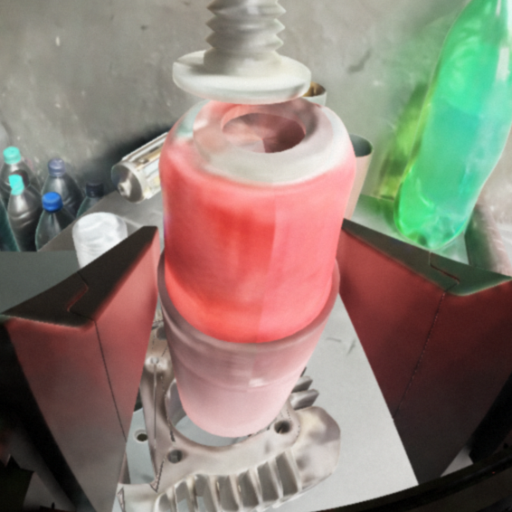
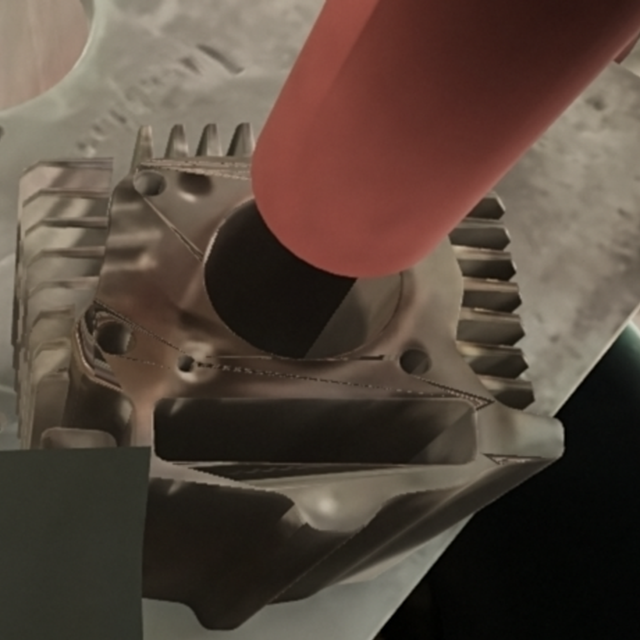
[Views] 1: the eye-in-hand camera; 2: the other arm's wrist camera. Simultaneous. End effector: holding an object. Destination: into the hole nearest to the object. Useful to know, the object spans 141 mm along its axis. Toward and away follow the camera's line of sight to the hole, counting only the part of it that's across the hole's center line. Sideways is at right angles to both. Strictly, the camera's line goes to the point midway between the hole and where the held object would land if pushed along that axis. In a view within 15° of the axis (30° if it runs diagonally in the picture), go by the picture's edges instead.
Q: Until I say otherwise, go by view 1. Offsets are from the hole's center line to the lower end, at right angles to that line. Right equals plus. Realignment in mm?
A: -6 mm
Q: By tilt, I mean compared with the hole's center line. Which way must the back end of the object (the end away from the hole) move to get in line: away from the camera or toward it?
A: Away from the camera
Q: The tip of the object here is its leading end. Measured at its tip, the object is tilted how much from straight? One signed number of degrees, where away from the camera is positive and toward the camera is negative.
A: +6°
